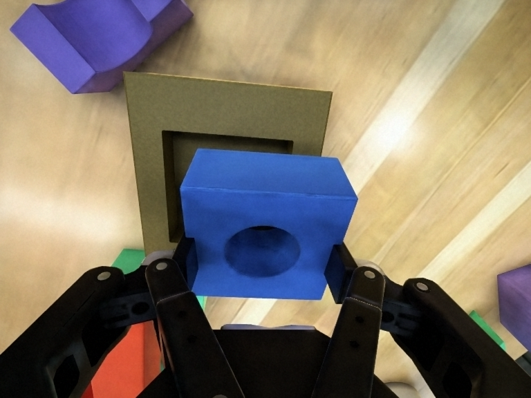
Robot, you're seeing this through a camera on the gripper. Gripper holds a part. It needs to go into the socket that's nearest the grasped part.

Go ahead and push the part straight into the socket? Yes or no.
No. Tilt the part's back end 12 degrees toward the viewer, pivoting on its leading end. Shift the part 23 mm to the left and 3 mm toward the viewer. Then slide it straight in.

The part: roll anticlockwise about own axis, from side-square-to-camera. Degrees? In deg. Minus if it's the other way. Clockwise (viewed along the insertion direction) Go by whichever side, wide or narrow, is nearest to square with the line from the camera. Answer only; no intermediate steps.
-6
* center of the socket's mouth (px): [226, 195]
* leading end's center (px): [263, 208]
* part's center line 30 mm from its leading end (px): [263, 243]
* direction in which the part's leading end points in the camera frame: [-0.02, -0.60, 0.80]
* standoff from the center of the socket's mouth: 9 mm
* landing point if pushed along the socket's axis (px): [262, 201]
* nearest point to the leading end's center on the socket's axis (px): [225, 201]
